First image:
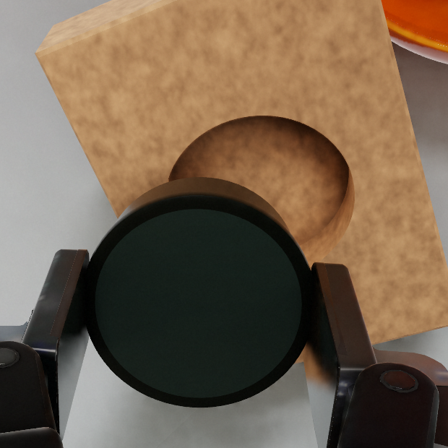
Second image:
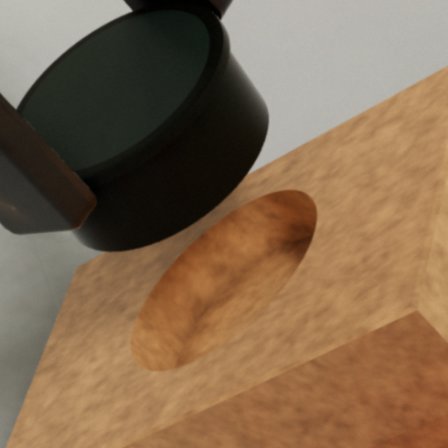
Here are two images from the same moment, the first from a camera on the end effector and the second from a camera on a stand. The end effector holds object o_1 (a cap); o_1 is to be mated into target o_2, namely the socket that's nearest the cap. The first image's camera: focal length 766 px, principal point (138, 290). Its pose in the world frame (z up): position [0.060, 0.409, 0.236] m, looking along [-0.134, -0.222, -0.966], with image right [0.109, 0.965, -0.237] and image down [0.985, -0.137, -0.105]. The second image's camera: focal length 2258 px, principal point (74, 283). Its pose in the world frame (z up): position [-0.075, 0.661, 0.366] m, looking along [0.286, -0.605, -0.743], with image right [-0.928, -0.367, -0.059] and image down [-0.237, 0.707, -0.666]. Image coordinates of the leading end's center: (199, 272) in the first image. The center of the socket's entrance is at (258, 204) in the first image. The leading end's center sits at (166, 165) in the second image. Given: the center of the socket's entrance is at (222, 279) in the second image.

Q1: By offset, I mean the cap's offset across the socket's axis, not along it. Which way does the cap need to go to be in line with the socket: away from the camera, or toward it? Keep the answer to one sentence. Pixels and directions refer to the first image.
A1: It needs to go toward the camera.
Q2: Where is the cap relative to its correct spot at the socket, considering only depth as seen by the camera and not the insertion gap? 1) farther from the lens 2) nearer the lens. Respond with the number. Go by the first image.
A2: 1
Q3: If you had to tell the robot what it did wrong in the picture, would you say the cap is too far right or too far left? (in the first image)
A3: I'd say it's too far left.
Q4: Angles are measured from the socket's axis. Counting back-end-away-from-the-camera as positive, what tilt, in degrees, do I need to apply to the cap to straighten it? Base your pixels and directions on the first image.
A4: 12.7 degrees
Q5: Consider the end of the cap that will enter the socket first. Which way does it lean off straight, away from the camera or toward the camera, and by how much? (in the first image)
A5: Away from the camera, 12.7°
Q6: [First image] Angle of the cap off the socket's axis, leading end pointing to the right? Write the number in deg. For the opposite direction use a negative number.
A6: -1.1
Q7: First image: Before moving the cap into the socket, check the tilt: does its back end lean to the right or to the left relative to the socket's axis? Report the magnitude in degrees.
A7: 1.1° right
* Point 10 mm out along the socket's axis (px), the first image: (259, 225)
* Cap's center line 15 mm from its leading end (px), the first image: (197, 298)
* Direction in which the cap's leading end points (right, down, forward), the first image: [0.10, -0.38, 0.92]
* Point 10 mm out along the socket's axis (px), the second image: (187, 243)
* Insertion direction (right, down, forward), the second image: [0.66, 0.66, 0.36]
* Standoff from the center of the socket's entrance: 18.7 mm
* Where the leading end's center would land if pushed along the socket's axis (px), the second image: (230, 232)
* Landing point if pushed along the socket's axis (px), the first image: (202, 229)
